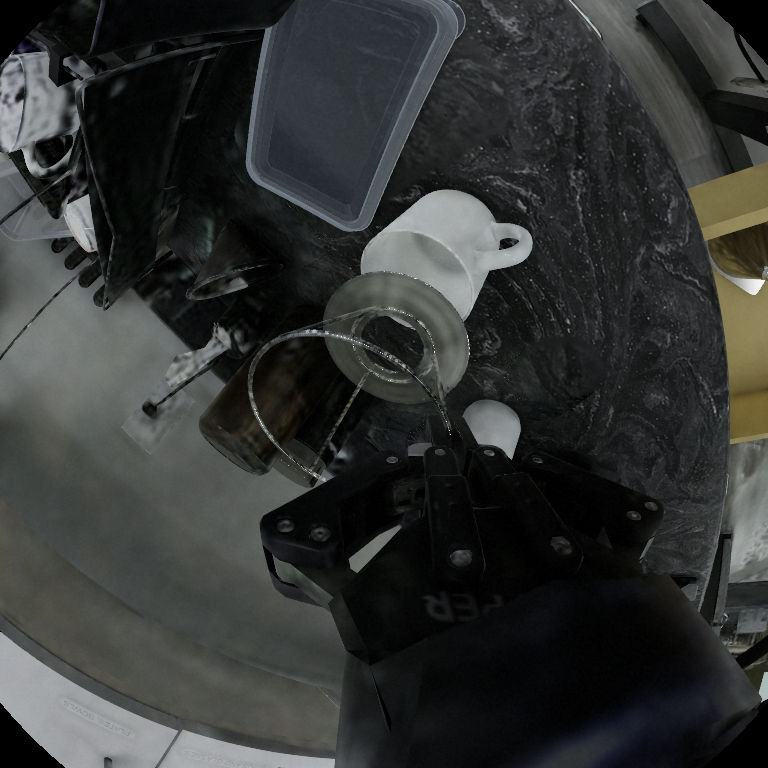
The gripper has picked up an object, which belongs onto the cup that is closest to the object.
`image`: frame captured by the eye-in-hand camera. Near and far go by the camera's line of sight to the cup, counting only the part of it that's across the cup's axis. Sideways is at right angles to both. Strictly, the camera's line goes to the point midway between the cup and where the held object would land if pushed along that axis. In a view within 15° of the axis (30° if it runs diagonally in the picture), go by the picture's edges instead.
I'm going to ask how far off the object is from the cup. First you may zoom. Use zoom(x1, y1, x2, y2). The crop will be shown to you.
zoom(230, 150, 540, 460)
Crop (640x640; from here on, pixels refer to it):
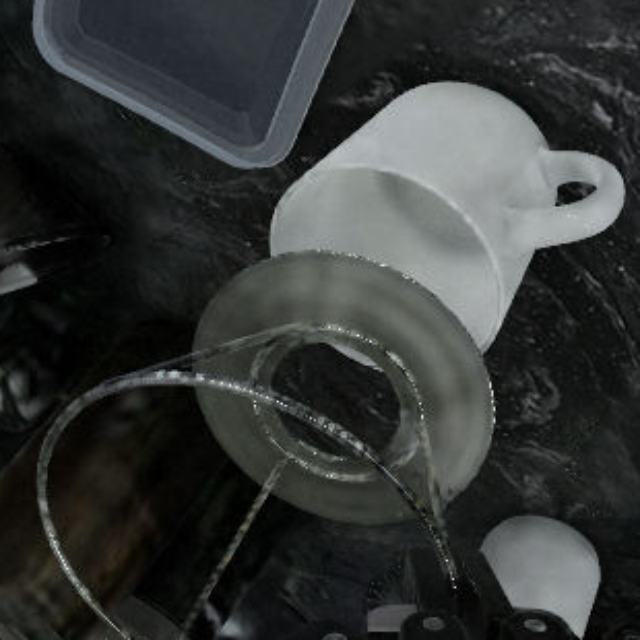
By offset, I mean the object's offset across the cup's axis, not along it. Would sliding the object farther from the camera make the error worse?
Yes
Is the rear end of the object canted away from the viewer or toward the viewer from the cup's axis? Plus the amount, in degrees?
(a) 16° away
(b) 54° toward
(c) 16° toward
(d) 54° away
c
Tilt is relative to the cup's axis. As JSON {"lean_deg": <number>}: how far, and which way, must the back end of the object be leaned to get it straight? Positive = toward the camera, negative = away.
{"lean_deg": -16}
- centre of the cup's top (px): (379, 279)
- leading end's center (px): (335, 401)
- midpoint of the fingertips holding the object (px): (441, 586)
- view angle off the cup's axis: 43°
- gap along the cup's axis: 27.3 mm
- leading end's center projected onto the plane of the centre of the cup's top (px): (370, 347)
